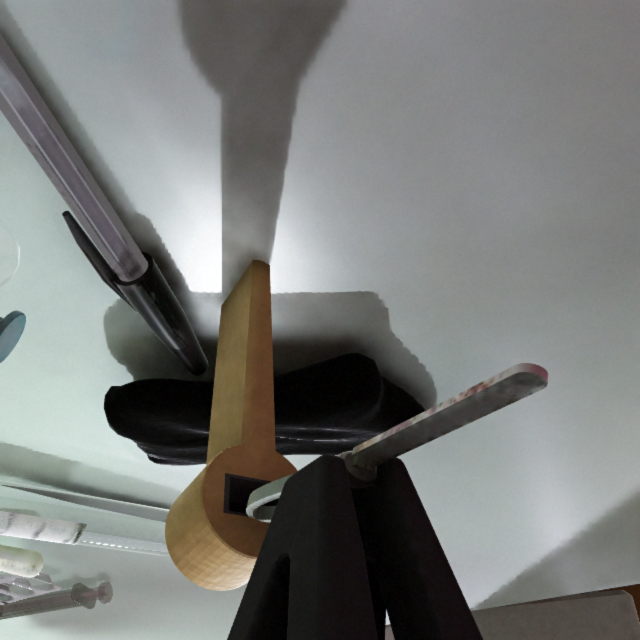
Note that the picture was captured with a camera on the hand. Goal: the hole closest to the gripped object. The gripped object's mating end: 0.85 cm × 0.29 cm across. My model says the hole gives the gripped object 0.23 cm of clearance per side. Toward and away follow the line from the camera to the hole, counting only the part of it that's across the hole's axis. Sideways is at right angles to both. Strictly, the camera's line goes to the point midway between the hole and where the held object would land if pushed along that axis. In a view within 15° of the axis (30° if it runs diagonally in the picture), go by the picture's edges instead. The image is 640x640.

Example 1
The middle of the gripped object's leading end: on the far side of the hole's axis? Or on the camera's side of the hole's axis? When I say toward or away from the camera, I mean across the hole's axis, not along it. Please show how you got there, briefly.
Leading end at (257, 512), hole at (258, 498)
Gap along the axis ≈ 5.8 mm
Pushed straight in, it lands at (246, 522)
Its miss has a component of 24.5 px towards the camera
Scale that way ≈ 4.18 px/mm
Offset = 24.5 / 4.18 = 5.9 mm
=> Camera's side
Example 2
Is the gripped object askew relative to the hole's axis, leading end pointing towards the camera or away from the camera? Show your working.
If it were straight, the gripped object would be seen about 32° from end-on
It's seen about 25° from end-on
Its rear end leans 32 - 25 = 7° towards the camera, so its leading end points away from the camera
=> Away
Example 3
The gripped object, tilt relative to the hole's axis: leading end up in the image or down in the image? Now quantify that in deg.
6° up
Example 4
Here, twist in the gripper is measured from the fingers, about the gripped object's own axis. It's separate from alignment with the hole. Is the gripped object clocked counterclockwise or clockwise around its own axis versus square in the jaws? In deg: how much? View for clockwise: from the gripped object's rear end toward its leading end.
11° clockwise
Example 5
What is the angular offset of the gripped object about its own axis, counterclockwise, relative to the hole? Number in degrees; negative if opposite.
-12
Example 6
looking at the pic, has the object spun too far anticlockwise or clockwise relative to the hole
clockwise
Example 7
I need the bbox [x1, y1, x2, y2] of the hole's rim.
[228, 476, 286, 519]
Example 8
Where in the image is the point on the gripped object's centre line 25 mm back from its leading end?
(312, 485)
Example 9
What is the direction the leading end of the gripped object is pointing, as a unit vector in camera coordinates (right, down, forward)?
[-0.45, 0.39, 0.80]
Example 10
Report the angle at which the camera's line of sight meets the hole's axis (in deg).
33
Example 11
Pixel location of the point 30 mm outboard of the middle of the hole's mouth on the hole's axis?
(325, 438)
